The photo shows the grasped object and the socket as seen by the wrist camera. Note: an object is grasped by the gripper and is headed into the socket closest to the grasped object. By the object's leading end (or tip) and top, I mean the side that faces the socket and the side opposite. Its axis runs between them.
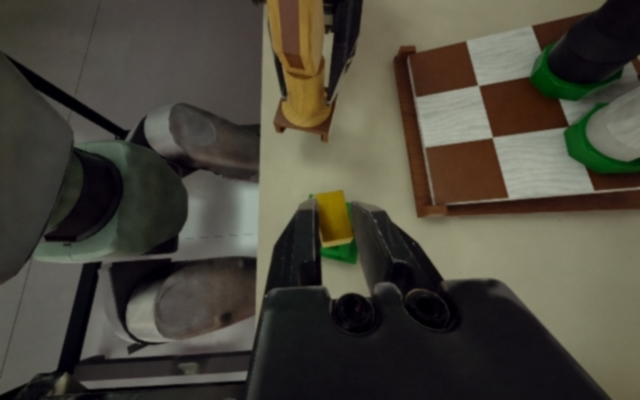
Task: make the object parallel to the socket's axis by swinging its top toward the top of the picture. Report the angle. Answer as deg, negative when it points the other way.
-7
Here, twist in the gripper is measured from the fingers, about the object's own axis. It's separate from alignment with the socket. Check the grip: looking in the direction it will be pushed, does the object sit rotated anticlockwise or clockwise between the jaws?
It sits rotated anticlockwise between the jaws.
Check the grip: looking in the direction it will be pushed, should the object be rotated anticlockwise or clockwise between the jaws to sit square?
It should be rotated clockwise between the jaws.
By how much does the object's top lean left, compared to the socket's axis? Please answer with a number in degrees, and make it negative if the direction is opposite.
1
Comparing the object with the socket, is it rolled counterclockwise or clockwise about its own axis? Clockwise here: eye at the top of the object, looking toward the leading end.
Counterclockwise
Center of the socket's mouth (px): [331, 228]
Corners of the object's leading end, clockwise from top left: [314, 203], [340, 199], [351, 242], [322, 248]
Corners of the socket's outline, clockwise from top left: [323, 207], [347, 212], [340, 251], [315, 245]
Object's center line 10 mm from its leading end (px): [332, 217]
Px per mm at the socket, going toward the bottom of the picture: 1.4
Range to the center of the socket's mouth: 15.1 cm
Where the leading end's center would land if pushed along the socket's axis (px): [329, 229]
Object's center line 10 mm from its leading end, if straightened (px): [333, 219]
